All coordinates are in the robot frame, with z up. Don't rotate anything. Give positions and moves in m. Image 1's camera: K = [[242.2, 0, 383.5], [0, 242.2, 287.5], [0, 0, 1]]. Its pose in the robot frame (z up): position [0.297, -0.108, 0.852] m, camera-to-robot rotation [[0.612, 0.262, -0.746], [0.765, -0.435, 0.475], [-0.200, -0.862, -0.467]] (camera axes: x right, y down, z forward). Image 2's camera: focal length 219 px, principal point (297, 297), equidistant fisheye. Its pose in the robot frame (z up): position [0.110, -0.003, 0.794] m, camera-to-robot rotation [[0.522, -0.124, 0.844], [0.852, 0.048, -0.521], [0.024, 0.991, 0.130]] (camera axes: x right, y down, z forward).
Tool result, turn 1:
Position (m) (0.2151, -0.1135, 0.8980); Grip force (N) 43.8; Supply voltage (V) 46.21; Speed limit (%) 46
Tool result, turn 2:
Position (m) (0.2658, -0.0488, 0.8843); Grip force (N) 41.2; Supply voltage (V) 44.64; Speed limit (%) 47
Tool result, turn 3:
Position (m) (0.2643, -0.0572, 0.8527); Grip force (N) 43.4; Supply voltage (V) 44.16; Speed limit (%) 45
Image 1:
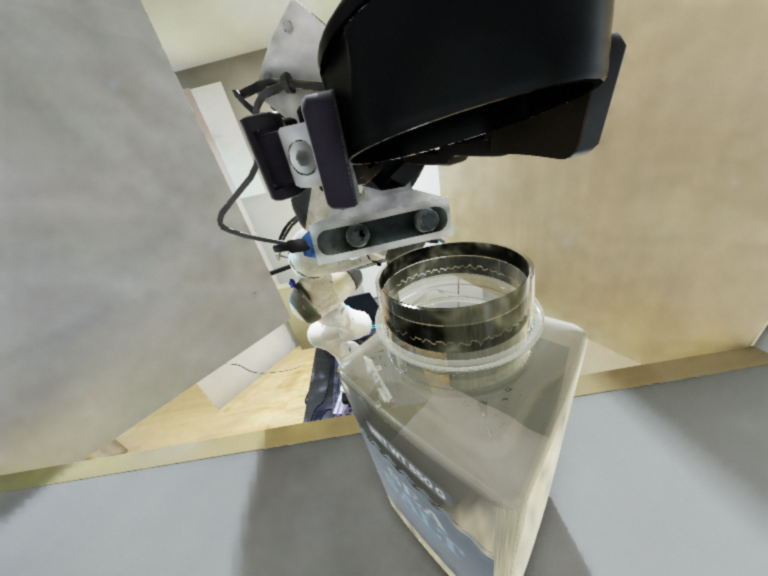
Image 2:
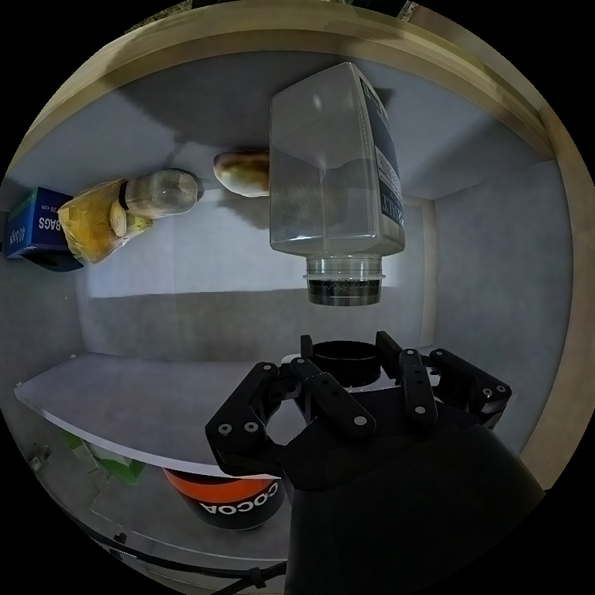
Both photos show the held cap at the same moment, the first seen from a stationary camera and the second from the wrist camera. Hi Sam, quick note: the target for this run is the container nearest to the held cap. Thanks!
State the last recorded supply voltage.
44.16 V

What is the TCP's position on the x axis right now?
0.2643

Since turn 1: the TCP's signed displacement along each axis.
(0.0492, 0.0563, -0.0453)
